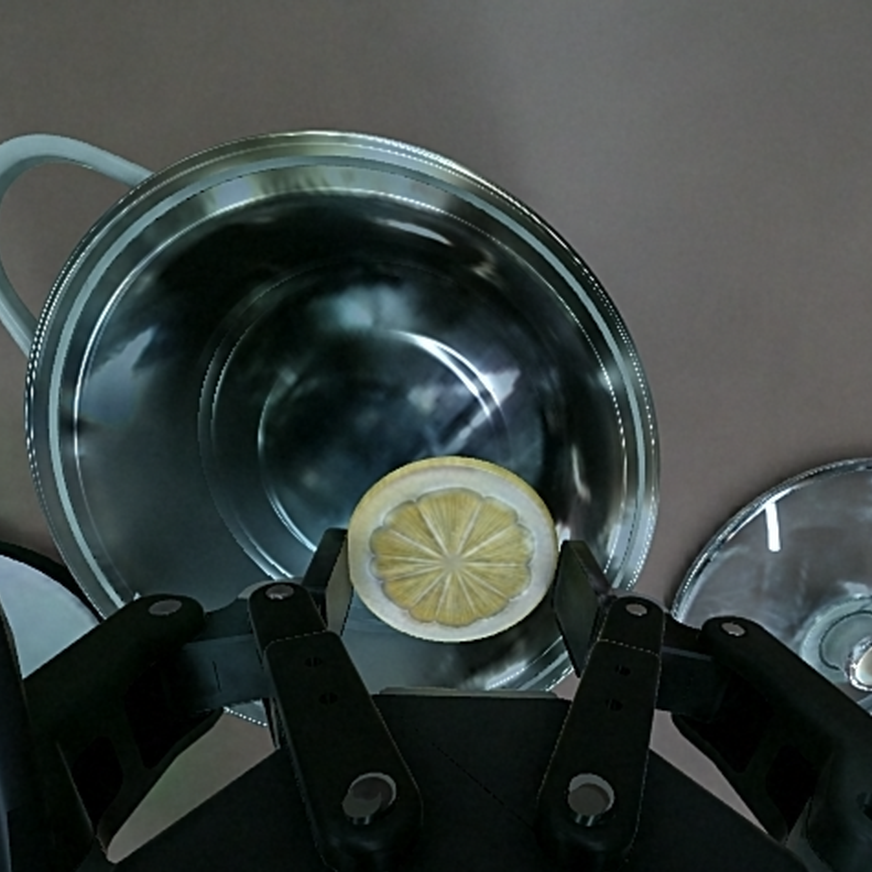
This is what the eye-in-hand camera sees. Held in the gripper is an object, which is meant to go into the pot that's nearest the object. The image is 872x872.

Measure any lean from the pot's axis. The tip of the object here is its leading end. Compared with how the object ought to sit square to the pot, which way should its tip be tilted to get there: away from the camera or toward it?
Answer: Away from the camera
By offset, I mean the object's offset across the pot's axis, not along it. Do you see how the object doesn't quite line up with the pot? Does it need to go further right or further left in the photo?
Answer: It needs to go further left.
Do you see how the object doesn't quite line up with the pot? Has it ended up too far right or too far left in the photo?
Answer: It's ended up too far right.
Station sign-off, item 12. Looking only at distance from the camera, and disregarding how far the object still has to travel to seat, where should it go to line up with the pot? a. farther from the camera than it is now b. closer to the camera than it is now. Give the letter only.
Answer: a
